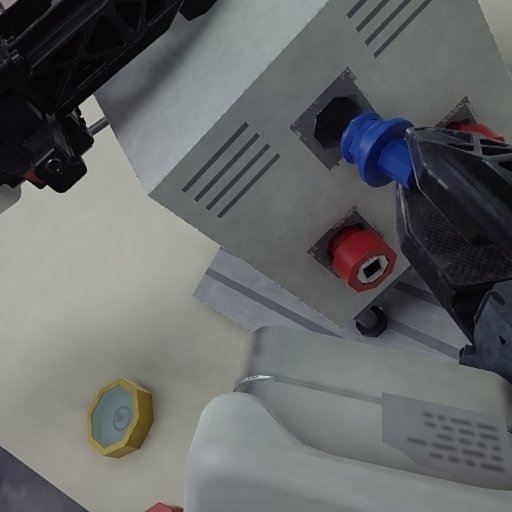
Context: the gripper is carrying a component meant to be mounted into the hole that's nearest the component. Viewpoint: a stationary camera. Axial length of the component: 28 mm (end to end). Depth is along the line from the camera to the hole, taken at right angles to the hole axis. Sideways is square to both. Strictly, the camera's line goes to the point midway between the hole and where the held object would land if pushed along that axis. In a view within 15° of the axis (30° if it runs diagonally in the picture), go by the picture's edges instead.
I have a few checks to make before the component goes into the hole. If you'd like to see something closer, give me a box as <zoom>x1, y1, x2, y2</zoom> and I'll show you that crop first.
<zoom>290, 50, 440, 200</zoom>
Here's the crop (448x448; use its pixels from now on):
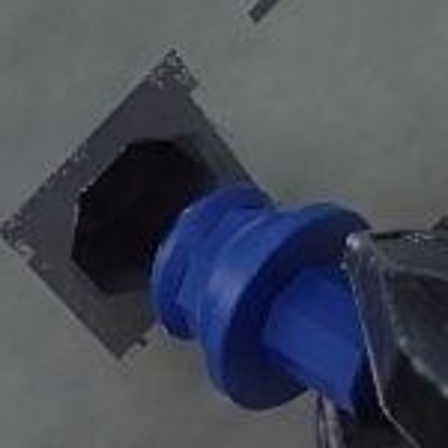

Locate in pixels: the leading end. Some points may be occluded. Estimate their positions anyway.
(200, 254)

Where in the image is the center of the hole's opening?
(148, 221)

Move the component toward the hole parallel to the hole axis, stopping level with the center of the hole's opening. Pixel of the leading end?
(150, 214)

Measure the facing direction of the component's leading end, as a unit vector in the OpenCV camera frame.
[-0.58, -0.54, 0.61]

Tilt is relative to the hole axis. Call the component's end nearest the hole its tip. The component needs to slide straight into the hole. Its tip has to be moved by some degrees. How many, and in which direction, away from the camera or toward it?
9 degrees, away from the camera.

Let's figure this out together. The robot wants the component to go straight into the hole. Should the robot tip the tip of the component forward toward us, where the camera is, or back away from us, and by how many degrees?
Back away from us, 9 degrees.

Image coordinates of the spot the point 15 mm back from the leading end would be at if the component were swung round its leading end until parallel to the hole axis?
(277, 316)

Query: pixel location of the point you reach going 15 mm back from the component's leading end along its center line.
(298, 312)

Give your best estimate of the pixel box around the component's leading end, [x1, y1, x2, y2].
[142, 180, 257, 325]

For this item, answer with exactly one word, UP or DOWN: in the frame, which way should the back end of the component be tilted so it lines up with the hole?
DOWN

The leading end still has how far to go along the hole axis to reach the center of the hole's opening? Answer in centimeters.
1.1 cm
